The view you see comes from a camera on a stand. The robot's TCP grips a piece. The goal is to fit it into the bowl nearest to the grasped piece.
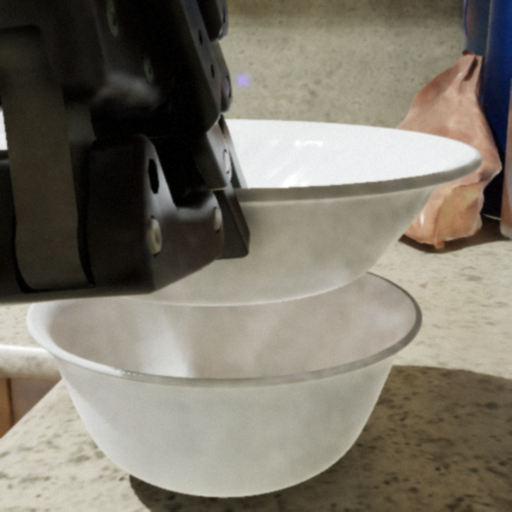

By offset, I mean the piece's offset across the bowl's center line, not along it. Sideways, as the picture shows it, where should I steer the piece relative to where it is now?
Further right
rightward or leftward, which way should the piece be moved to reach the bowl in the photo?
rightward
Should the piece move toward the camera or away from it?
away
